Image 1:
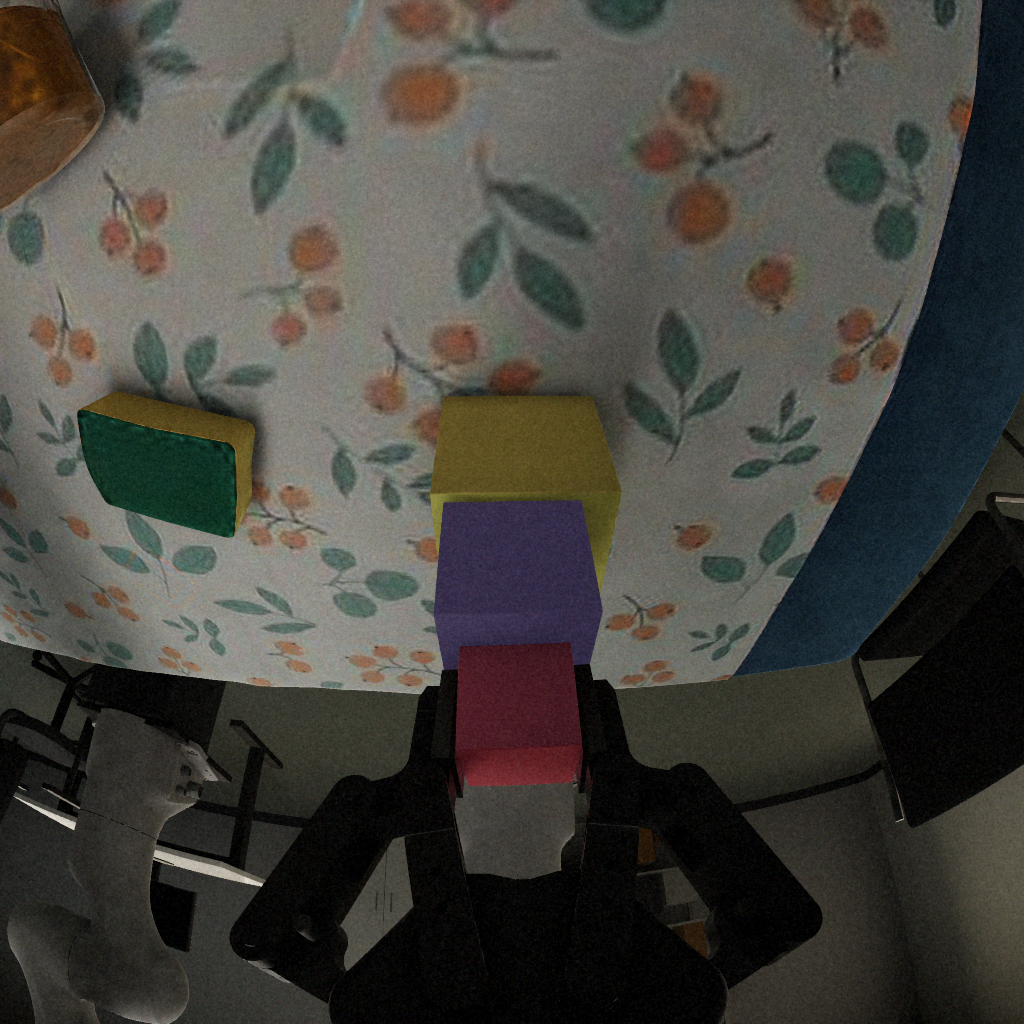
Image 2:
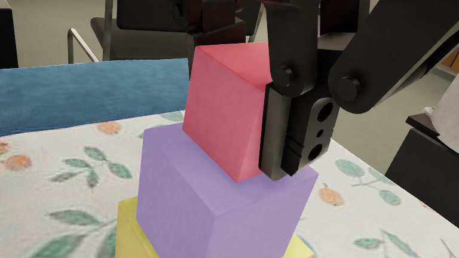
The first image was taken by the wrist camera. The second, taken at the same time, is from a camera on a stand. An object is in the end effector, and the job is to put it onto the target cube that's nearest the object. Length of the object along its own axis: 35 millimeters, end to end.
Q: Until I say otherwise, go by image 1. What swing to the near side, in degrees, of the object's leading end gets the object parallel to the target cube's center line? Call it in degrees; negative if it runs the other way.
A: +0.2

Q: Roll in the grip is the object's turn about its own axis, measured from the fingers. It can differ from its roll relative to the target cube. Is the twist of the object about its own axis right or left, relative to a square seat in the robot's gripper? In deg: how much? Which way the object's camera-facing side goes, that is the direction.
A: right, 0.2°

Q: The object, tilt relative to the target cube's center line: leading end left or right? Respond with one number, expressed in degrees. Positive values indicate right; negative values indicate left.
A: +0.4

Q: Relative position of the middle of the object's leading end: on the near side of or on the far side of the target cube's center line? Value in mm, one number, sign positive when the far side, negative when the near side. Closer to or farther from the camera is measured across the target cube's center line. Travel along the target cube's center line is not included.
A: +4.4

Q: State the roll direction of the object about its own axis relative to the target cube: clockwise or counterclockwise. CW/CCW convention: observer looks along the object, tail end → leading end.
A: counterclockwise
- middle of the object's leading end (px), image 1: (516, 671)
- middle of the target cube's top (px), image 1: (517, 658)
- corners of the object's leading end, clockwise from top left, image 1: (458, 645), (571, 641), (564, 692), (469, 696)
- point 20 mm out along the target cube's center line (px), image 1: (520, 712)
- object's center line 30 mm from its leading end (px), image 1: (519, 754)
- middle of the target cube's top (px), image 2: (231, 151)
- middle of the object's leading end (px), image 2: (242, 144)
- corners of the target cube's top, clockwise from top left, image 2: (142, 128), (241, 110), (320, 173), (214, 215)
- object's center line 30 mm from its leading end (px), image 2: (261, 74)
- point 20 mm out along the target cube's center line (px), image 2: (242, 106)
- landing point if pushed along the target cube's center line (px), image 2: (240, 149)
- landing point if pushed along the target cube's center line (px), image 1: (515, 665)
